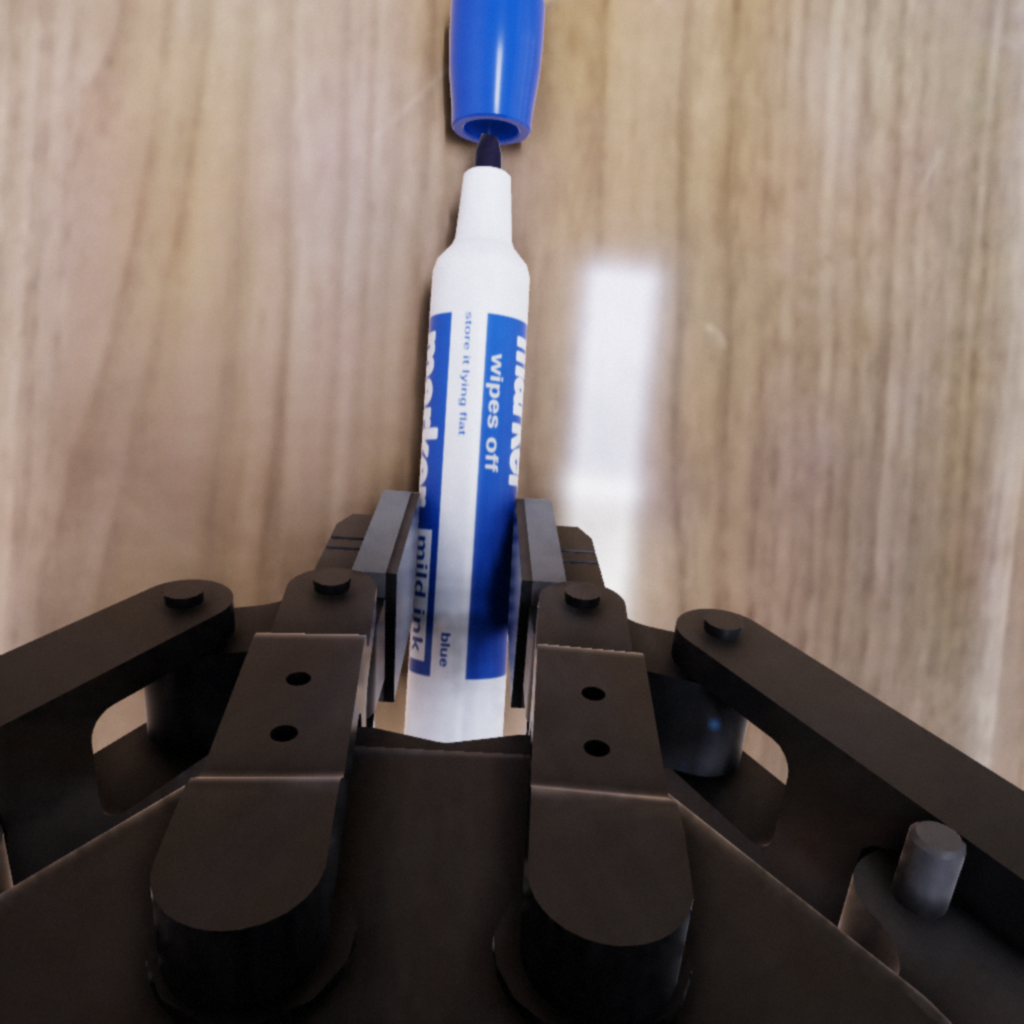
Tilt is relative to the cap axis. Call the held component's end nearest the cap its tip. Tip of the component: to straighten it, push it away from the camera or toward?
Toward
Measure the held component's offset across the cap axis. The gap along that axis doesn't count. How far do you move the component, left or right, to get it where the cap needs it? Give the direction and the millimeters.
1 mm right
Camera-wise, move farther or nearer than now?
Farther
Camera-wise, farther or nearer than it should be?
Nearer
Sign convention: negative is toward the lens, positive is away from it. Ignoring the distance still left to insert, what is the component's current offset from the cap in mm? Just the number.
-6
